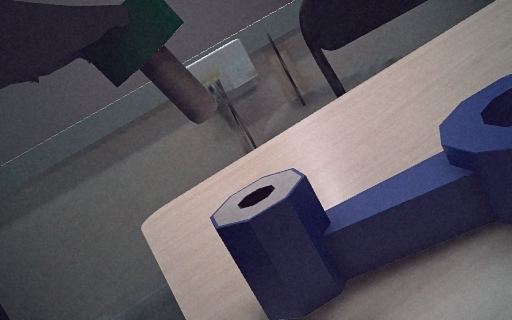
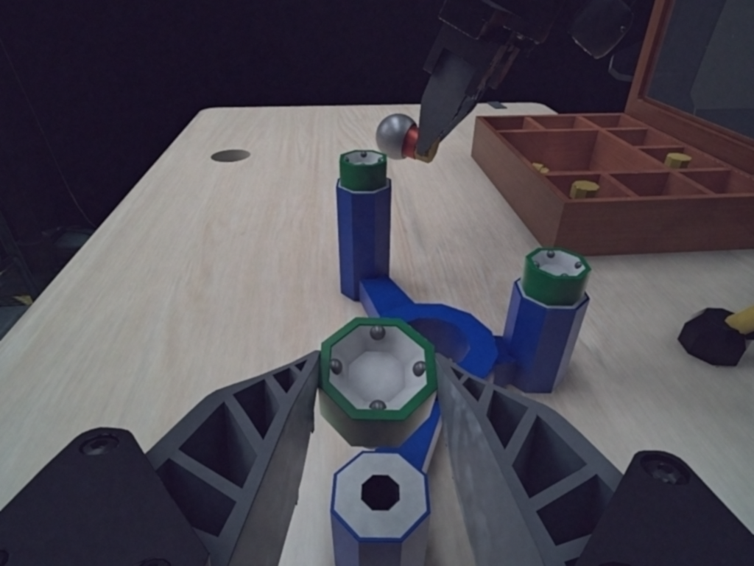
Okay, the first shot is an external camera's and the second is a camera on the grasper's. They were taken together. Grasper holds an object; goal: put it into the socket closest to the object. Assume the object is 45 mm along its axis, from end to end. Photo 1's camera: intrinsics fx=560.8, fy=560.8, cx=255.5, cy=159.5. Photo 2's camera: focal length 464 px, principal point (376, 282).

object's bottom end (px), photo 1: (208, 115)
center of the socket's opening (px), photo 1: (256, 196)
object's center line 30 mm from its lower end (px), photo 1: (145, 50)
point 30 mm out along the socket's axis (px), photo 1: (214, 123)
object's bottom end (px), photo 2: (370, 435)
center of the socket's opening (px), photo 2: (380, 492)
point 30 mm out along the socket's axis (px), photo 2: (381, 440)
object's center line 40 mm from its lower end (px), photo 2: (377, 374)
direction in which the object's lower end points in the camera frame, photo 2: [-0.05, 0.65, 0.76]
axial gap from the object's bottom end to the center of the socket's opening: 33 mm
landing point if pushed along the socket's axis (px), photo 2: (371, 492)
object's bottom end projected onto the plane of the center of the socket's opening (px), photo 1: (253, 195)

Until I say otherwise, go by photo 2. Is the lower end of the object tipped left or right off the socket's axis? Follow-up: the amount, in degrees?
left, 3°

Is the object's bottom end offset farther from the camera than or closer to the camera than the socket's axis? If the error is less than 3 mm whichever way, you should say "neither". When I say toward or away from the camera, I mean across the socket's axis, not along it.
neither

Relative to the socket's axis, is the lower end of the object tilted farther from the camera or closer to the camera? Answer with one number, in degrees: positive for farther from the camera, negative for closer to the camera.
15

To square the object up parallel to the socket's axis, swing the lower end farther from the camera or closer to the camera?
closer

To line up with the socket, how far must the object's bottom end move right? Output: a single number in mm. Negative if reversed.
3

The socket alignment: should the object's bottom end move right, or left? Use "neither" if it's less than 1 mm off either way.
right
